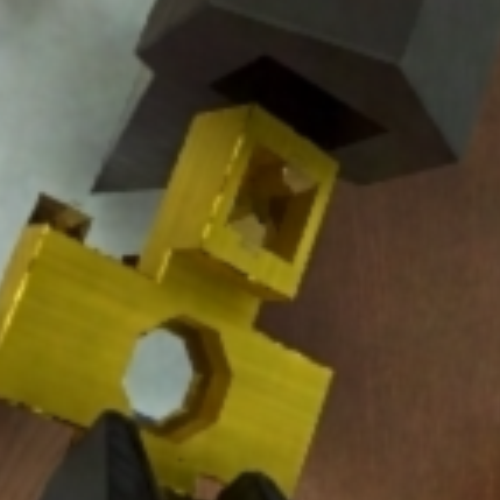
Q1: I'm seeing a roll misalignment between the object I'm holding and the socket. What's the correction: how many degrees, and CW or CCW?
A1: 10.1° CCW
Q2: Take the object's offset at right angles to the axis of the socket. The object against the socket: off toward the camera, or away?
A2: away
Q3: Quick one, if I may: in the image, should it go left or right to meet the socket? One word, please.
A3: right
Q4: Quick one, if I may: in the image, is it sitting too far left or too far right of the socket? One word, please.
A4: left
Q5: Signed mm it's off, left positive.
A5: 2.1 mm
